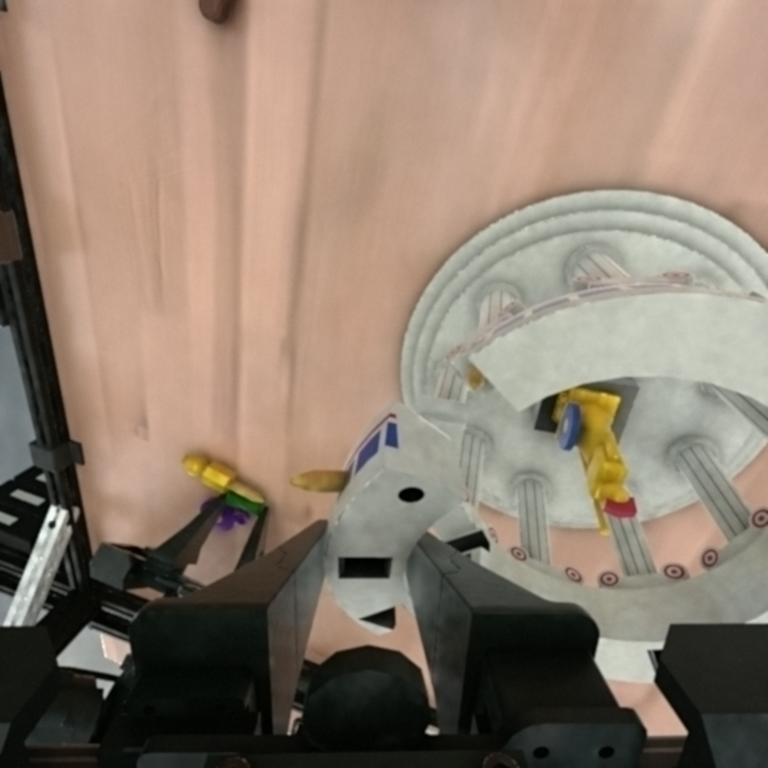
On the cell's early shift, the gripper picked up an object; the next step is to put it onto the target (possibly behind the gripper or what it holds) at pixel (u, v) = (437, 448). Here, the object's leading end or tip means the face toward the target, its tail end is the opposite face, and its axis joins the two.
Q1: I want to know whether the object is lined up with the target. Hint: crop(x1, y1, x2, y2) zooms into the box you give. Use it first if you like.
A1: crop(210, 240, 620, 650)
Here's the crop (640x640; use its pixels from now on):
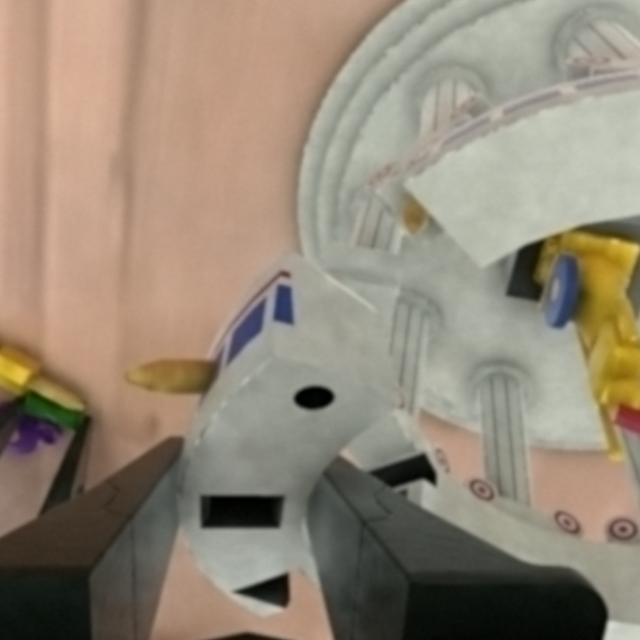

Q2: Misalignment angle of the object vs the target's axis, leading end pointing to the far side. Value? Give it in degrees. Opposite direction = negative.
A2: -12

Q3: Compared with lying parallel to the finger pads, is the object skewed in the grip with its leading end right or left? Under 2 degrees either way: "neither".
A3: neither

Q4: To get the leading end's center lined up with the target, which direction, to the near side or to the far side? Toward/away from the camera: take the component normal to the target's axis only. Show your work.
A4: Leading end at (274, 410), target at (354, 325)
Gap along the axis ≈ 43.7 mm
Pushed straight on, it lands at (308, 319)
Its miss has a component of 8.9 px to the far side
Scale that way ≈ 2.69 px/mm
Offset = 8.9 / 2.69 = 3.3 mm
Answer: Near side
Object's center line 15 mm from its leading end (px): (276, 464)
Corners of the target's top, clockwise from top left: (324, 272), (399, 286), (384, 375), (313, 360)
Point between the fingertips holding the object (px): (244, 450)
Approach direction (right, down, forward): [0.25, -0.41, 0.88]
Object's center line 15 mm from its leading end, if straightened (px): (259, 451)
